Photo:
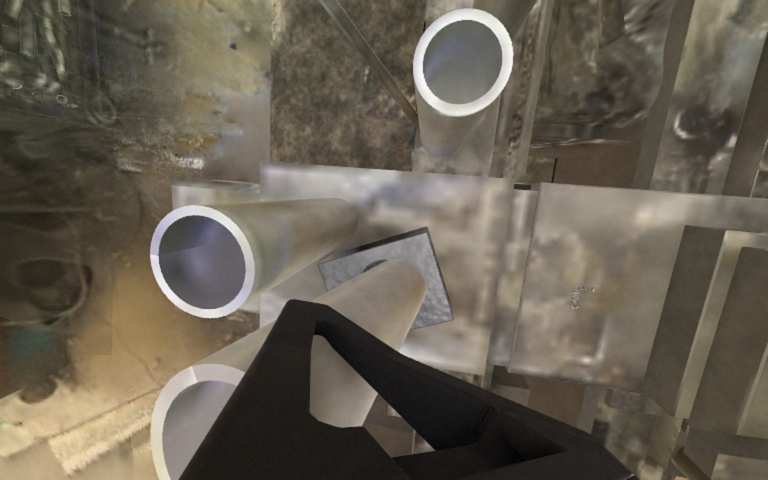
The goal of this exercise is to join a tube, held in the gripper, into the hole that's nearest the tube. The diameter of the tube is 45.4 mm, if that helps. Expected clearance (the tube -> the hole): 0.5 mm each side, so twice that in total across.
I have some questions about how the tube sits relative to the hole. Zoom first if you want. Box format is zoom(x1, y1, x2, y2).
zoom(280, 190, 530, 440)
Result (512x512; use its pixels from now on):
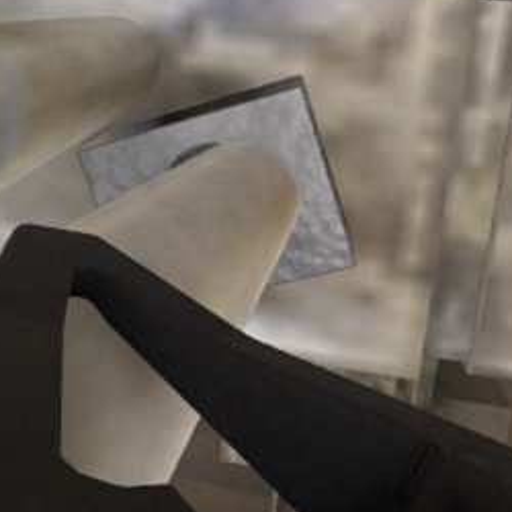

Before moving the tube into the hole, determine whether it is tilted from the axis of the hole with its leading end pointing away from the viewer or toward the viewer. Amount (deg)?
away, 2°

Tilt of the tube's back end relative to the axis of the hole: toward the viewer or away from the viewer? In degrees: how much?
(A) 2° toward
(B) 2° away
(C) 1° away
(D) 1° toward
A

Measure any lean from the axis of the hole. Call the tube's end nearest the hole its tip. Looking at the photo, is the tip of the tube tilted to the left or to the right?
To the right.

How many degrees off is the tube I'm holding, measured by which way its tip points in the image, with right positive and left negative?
9°

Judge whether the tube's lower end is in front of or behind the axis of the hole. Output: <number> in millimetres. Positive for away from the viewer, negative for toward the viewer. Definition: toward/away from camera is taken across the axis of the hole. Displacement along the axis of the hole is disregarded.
-7.4

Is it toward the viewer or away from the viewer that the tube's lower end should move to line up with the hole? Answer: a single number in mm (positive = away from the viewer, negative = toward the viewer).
7.4
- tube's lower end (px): (239, 200)
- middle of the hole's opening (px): (216, 197)
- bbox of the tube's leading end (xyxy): [183, 141, 298, 258]
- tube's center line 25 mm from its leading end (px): (222, 217)
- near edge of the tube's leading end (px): (260, 146)
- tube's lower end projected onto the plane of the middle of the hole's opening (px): (242, 189)
